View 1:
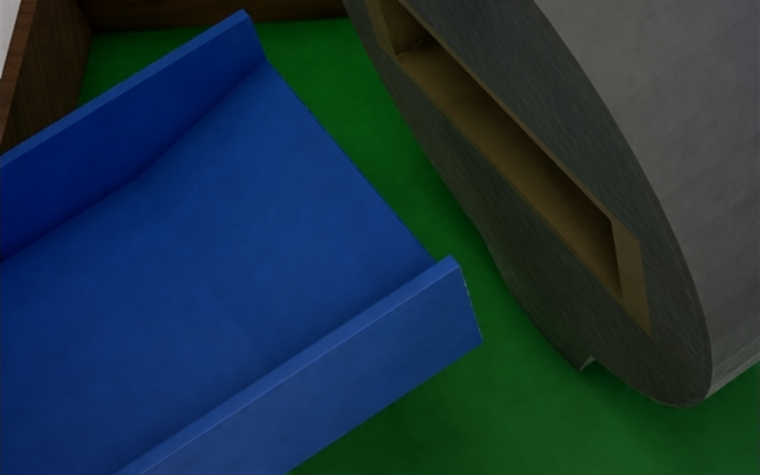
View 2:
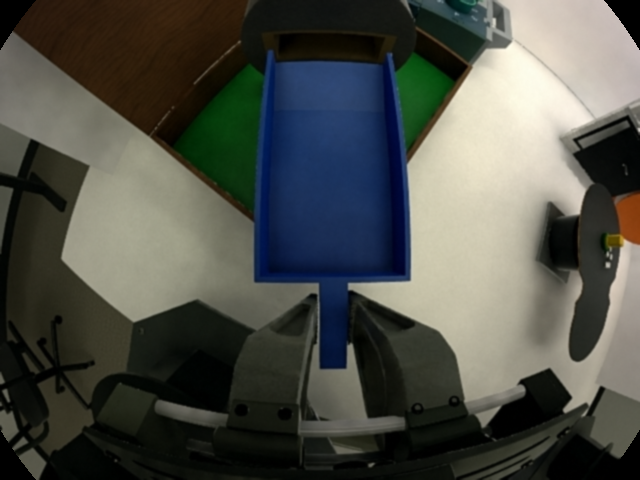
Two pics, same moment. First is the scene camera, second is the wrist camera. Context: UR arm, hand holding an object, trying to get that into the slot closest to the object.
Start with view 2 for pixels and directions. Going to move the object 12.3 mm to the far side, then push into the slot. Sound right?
Yes. It's already straight, so go ahead.
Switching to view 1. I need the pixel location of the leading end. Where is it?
(358, 168)
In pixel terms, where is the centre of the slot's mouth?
(492, 130)
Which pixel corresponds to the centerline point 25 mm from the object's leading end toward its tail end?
(247, 239)
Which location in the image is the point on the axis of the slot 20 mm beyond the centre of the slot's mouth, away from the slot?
(409, 185)
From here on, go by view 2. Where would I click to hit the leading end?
(329, 61)
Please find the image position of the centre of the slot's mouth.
(328, 45)
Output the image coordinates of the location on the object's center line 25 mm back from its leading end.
(330, 89)
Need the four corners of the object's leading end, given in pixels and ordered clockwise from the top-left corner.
(268, 50), (391, 53), (382, 76), (273, 74)
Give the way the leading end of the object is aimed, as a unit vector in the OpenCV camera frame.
[0.00, -1.00, 0.05]
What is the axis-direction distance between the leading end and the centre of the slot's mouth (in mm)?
28.1
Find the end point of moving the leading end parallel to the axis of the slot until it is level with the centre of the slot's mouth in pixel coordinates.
(328, 34)
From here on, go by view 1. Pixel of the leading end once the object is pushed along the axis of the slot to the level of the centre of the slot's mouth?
(479, 89)
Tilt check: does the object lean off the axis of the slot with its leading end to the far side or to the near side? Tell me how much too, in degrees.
0.0 deg
